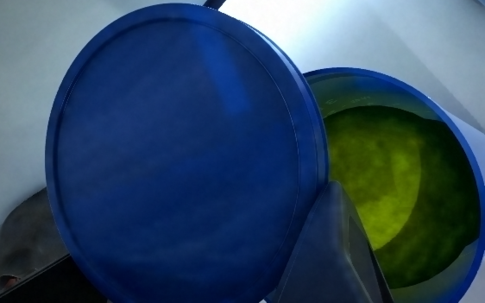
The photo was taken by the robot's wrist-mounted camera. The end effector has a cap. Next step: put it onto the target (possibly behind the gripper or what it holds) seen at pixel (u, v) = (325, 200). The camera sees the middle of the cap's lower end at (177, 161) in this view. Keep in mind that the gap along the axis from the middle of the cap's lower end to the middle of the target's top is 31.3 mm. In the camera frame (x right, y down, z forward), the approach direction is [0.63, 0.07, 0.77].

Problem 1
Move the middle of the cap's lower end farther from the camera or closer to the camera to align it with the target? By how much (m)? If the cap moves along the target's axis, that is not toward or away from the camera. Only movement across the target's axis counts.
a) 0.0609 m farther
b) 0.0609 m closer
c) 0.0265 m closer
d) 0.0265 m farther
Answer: c
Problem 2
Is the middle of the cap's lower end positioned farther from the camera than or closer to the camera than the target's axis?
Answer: Farther
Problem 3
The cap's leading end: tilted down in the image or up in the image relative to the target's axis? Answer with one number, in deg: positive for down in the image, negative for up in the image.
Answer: -5
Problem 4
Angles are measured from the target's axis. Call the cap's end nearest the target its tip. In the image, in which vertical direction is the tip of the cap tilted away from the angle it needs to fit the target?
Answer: Up
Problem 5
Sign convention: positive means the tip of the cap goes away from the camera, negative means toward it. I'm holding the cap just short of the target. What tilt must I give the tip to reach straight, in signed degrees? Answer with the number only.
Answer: -11
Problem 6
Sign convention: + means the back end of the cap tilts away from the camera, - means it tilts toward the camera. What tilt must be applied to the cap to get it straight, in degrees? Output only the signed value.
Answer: +11
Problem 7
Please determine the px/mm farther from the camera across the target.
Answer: 3.4
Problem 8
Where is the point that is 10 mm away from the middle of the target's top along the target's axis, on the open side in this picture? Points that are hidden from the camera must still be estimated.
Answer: (309, 202)
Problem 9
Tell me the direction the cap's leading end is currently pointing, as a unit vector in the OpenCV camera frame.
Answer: [0.46, 0.00, 0.89]
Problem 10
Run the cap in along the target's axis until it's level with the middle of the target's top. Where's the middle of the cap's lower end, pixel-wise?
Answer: (244, 162)
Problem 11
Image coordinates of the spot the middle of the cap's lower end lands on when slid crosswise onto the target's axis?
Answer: (267, 209)
